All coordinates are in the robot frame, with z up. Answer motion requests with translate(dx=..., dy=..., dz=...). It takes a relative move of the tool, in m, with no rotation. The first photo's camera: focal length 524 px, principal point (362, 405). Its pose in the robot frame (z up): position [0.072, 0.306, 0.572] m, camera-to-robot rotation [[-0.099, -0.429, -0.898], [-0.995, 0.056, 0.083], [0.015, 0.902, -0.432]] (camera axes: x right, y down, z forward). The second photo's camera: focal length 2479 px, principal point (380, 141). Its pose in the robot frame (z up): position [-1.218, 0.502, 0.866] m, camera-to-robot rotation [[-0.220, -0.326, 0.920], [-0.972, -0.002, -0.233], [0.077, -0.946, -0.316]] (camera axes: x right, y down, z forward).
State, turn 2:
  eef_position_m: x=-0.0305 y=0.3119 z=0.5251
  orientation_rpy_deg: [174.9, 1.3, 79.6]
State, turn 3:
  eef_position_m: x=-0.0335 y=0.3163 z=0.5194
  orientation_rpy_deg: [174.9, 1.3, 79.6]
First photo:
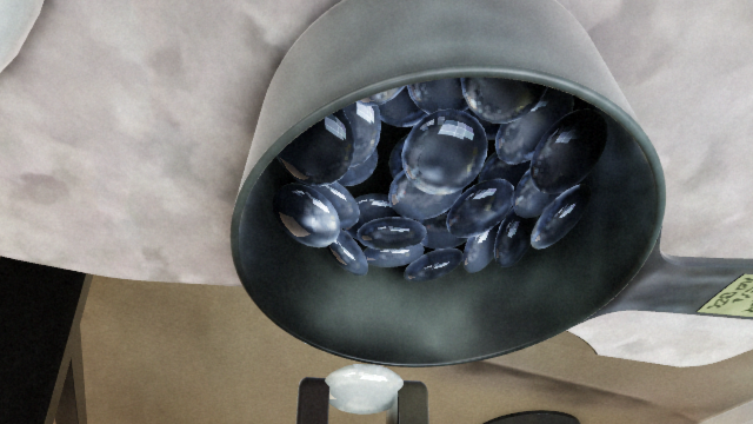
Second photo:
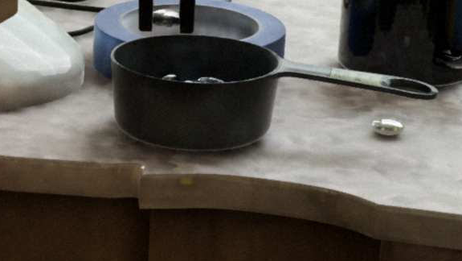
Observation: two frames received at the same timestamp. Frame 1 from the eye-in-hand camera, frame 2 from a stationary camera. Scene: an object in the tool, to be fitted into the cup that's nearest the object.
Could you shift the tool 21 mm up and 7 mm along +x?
translate(dx=0.0070, dy=0.0000, dz=0.0210)

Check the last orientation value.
[174.9, 1.3, 79.6]

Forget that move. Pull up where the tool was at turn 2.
x=-0.0305 y=0.3119 z=0.5251

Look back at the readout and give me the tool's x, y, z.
x=-0.0335 y=0.3163 z=0.5194
